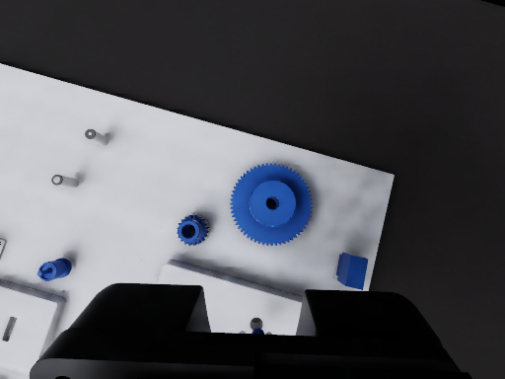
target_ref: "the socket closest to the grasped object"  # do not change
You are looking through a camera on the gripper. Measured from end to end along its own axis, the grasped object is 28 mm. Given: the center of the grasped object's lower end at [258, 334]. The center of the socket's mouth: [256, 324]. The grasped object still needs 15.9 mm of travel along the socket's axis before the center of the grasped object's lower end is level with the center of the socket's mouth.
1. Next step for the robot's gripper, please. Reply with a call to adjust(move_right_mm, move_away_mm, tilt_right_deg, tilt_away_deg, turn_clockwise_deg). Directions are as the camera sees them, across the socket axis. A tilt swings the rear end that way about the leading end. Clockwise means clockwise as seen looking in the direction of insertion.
adjust(-0.4, -0.1, 5, 8, 0)
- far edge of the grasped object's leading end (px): [258, 341]
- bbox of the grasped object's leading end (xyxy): [251, 327, 264, 341]
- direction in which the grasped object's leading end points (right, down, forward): [0.08, 0.24, 0.97]
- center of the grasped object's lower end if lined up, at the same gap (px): [257, 334]
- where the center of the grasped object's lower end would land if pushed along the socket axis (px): [257, 324]
